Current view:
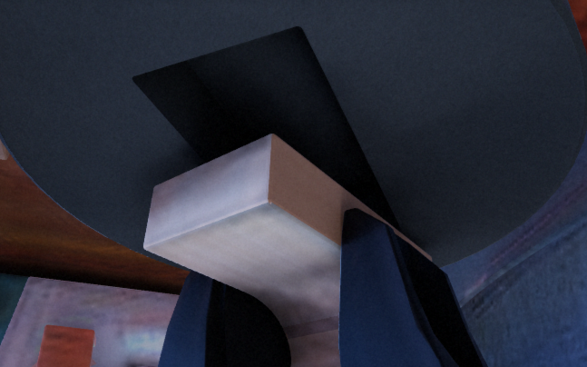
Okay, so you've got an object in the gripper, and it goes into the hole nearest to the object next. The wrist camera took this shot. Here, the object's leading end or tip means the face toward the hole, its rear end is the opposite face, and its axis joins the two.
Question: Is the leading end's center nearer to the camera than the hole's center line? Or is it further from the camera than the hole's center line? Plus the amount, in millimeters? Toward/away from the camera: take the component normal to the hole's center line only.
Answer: further, 13.0 mm
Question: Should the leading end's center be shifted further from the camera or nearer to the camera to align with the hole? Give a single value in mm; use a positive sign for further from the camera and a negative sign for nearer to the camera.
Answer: -13.0
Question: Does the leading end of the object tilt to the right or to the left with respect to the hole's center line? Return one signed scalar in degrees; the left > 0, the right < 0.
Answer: 2
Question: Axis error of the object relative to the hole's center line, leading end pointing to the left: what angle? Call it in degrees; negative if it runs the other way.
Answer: 2
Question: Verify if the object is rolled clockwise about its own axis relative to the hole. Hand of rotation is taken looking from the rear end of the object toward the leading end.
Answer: no
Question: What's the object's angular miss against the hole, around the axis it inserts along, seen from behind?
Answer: 14 degrees counterclockwise
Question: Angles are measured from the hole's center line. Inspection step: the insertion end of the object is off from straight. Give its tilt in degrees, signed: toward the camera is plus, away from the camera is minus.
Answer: 5°
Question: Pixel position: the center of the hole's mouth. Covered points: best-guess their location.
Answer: (290, 168)
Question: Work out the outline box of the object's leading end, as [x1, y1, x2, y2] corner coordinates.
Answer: [152, 130, 432, 281]
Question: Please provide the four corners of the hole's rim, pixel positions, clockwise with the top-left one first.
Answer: (130, 77), (300, 25), (402, 231), (284, 252)
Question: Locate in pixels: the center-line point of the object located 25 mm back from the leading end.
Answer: (307, 339)
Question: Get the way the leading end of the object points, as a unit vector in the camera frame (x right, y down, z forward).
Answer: [0.00, -0.88, 0.47]
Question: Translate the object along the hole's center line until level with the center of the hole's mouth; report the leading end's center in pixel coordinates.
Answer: (310, 206)
